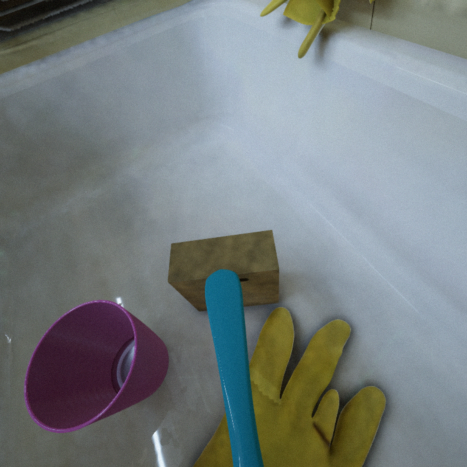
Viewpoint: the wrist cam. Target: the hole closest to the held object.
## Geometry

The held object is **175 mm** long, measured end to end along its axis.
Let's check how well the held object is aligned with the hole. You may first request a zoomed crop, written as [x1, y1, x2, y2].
[110, 200, 350, 440]
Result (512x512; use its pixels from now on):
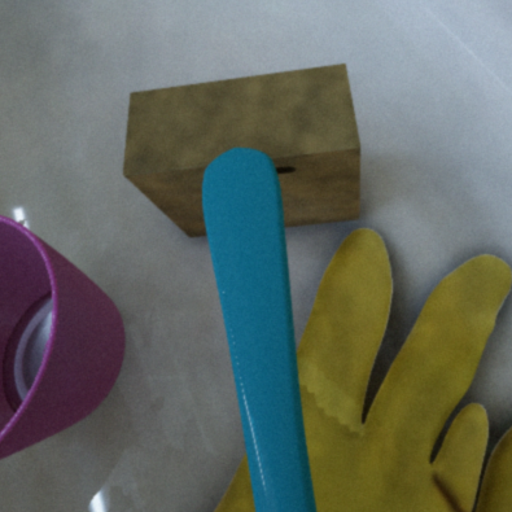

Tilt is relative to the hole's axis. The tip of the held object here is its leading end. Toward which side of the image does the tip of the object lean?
Left

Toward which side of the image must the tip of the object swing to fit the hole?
Right

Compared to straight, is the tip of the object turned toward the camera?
No

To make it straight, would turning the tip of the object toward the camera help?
Yes

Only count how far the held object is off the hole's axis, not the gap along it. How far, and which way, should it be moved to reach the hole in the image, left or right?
8.3 mm right

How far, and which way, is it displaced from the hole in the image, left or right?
8.3 mm left

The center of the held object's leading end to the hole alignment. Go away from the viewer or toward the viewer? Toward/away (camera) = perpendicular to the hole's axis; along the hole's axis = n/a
away

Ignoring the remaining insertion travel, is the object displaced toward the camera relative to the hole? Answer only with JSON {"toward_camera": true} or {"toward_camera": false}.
{"toward_camera": true}
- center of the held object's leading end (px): [235, 151]
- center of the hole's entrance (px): [261, 172]
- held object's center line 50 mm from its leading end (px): [258, 313]
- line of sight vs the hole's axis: 68.2°
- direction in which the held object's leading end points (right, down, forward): [-0.15, -0.68, 0.72]
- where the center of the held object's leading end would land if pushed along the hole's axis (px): [235, 146]
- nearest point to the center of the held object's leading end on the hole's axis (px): [261, 176]
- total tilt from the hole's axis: 14.3°
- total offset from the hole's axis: 24.2 mm
